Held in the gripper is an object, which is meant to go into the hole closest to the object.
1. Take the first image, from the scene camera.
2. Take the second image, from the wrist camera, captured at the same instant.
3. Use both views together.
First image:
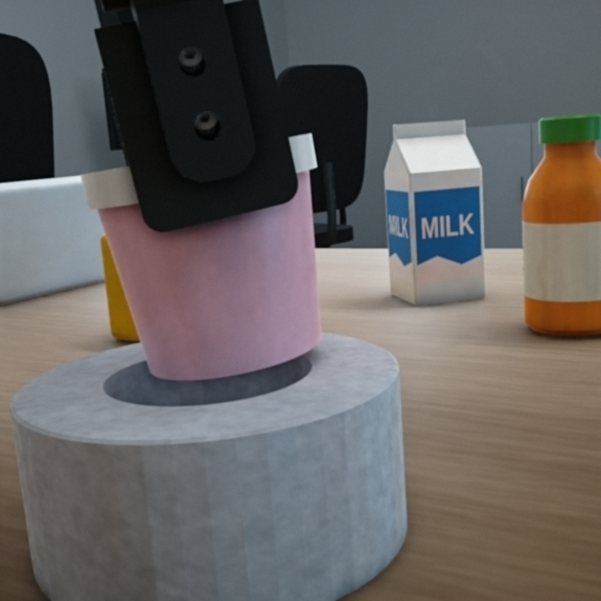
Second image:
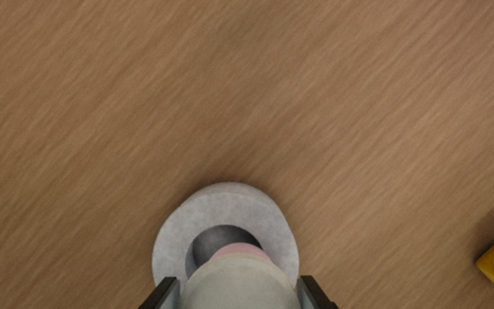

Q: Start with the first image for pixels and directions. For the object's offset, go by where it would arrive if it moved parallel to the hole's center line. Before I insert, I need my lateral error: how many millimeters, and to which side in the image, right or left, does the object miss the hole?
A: 7.3 mm, right

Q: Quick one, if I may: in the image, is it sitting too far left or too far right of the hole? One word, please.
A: right

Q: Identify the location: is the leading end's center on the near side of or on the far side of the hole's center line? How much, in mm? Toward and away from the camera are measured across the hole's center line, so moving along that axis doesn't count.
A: 10.0 mm to the far side

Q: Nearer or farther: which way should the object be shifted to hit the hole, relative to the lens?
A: Nearer
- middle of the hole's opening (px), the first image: (208, 373)
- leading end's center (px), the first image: (236, 351)
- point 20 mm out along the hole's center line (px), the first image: (200, 291)
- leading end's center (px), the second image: (240, 279)
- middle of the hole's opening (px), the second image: (225, 264)
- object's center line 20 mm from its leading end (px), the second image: (239, 293)
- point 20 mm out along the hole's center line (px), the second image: (222, 280)
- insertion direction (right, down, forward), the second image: [0.00, -0.04, 1.00]
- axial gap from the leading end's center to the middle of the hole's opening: 2.3 mm
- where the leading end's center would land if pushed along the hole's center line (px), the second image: (240, 277)
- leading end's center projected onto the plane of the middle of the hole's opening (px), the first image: (236, 359)

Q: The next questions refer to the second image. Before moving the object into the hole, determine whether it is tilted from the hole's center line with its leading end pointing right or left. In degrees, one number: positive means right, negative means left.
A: 0
